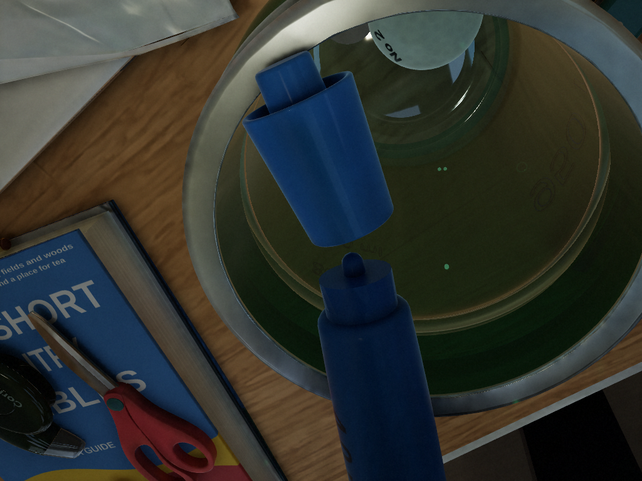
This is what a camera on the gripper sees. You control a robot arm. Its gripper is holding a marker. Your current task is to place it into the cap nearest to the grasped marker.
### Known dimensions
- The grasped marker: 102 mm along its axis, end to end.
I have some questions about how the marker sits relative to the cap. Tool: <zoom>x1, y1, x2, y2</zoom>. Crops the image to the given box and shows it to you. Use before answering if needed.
<zoom>150, 111, 520, 481</zoom>
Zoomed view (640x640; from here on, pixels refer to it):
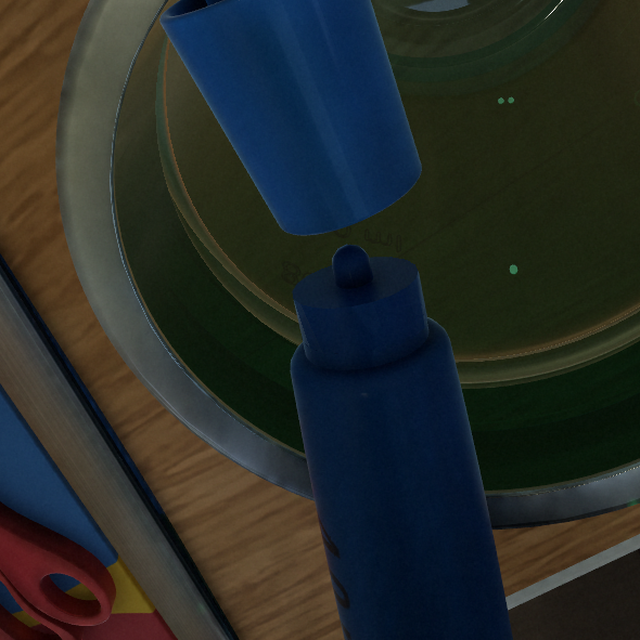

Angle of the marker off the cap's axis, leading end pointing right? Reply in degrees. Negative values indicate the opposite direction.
12

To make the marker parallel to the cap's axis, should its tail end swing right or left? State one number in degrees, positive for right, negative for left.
12

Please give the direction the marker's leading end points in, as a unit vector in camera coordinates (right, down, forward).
[-0.21, -0.93, -0.29]

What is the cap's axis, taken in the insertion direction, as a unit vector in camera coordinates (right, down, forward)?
[-0.40, -0.85, -0.35]

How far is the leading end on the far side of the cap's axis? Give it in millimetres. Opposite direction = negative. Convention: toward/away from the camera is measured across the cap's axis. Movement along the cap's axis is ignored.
0.3

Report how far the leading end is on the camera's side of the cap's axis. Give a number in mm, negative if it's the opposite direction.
-0.3

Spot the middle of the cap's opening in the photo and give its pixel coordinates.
(350, 195)

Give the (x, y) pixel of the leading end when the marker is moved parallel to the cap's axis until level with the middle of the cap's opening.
(328, 204)

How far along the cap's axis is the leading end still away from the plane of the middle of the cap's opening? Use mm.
4.6 mm

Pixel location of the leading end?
(347, 245)

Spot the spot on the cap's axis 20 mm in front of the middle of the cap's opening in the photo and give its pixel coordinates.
(425, 366)

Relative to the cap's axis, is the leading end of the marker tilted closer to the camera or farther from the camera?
farther

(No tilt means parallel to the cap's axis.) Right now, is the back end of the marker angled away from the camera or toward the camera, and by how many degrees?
Toward the camera, 4 degrees
